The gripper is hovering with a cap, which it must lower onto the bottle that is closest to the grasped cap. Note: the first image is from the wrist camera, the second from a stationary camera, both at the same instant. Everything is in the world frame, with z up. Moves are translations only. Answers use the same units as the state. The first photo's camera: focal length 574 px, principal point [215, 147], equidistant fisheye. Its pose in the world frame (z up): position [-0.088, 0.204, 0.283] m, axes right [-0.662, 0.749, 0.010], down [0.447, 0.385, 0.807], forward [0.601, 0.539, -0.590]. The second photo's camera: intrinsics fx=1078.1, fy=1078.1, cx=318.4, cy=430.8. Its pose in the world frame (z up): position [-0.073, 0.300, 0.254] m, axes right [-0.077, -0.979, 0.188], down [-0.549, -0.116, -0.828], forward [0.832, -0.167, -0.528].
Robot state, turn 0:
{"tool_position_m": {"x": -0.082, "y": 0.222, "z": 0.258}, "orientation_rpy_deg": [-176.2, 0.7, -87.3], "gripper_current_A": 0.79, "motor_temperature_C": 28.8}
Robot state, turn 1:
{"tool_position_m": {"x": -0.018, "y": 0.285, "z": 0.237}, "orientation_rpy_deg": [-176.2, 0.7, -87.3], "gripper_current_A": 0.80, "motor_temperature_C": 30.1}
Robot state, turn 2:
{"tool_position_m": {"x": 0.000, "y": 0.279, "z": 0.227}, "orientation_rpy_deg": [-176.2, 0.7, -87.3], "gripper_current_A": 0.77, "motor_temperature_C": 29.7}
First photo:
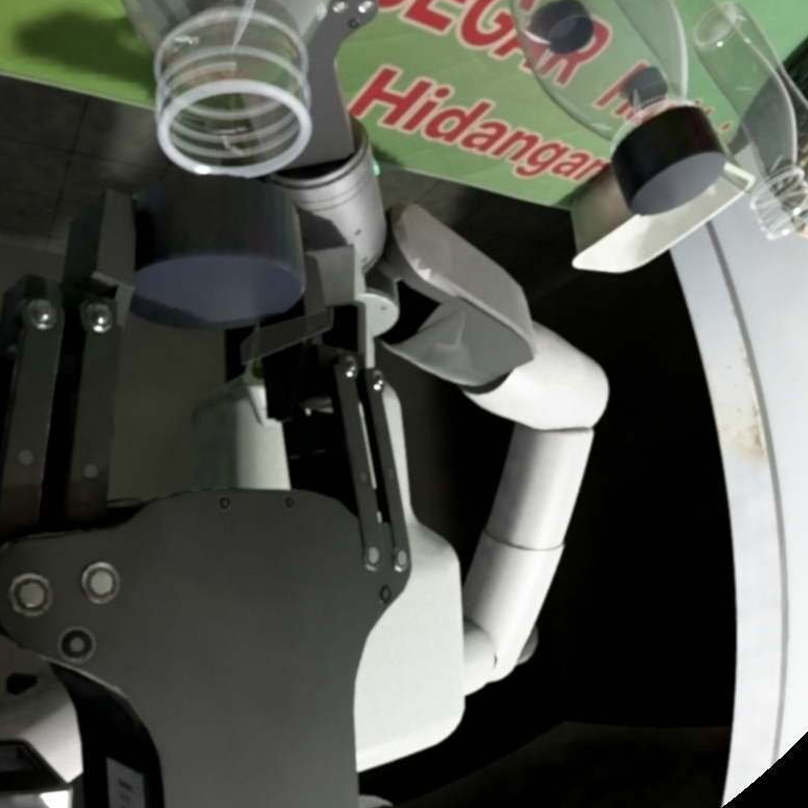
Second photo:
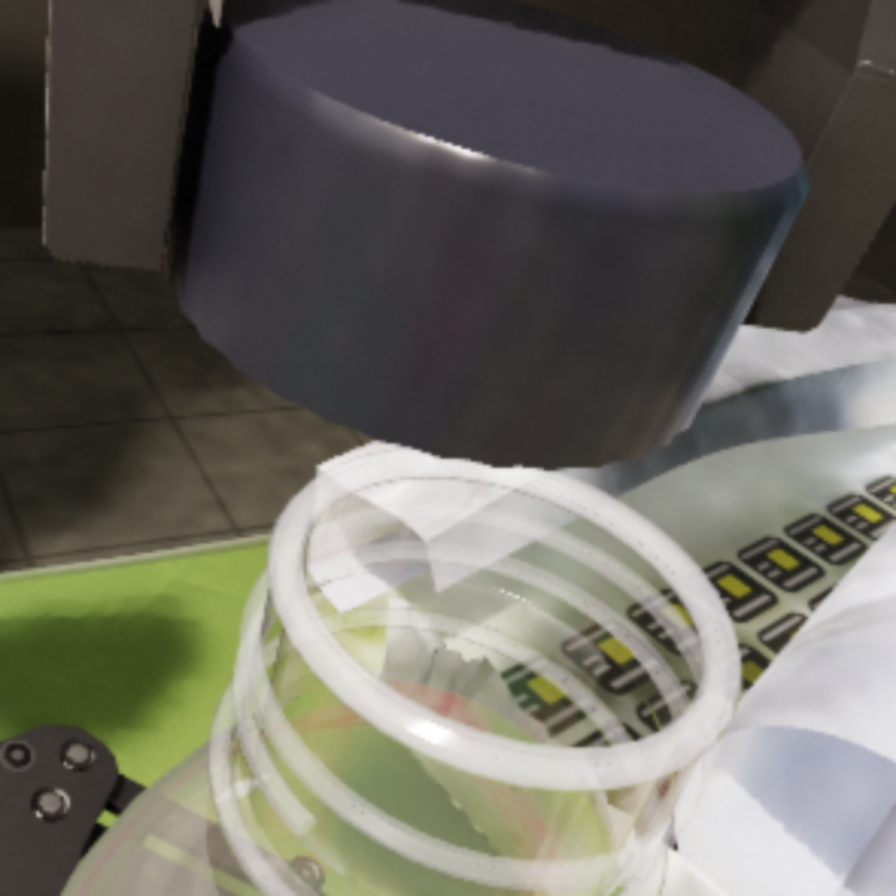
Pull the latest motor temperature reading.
29.7 C
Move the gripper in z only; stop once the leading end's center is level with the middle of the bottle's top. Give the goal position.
{"x": 0.000, "y": 0.279, "z": 0.214}
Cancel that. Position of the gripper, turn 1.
{"x": -0.018, "y": 0.285, "z": 0.237}
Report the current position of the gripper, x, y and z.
{"x": 0.000, "y": 0.279, "z": 0.227}
